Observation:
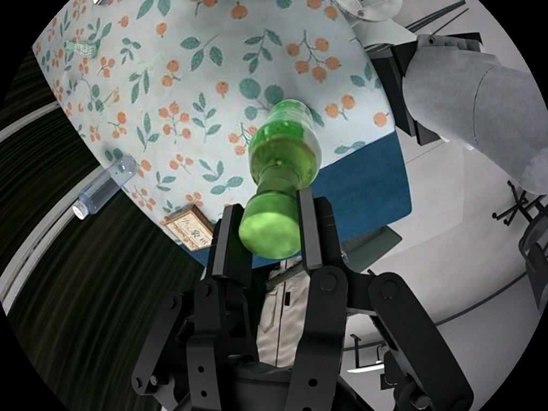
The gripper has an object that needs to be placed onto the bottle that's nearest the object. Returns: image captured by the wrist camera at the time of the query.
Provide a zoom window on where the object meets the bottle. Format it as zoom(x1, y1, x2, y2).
zoom(220, 130, 360, 270)
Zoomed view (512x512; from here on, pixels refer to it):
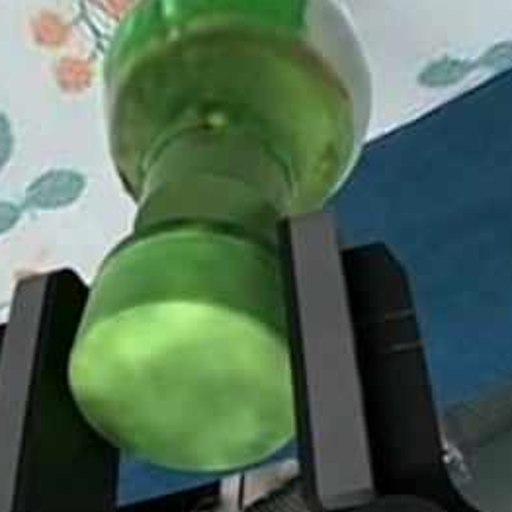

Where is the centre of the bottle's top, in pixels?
[208, 242]

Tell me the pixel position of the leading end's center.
[201, 310]

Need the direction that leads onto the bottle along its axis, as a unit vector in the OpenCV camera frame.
[0.11, -0.62, 0.78]

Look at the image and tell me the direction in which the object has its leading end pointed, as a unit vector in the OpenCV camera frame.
[0.11, -0.60, 0.80]

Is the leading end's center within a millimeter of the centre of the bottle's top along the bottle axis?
no

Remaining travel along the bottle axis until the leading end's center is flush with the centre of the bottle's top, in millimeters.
20.6 mm

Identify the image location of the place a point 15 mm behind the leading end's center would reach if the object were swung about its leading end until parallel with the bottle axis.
[188, 390]

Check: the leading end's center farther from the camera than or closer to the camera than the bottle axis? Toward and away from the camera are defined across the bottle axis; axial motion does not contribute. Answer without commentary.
closer

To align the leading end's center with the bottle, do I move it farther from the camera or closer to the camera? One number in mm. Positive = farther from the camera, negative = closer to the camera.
3.5

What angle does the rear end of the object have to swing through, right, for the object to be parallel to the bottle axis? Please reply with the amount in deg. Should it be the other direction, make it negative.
0

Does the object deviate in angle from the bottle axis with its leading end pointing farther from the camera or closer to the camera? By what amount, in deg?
farther, 1°

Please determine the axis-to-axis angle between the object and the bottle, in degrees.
1°
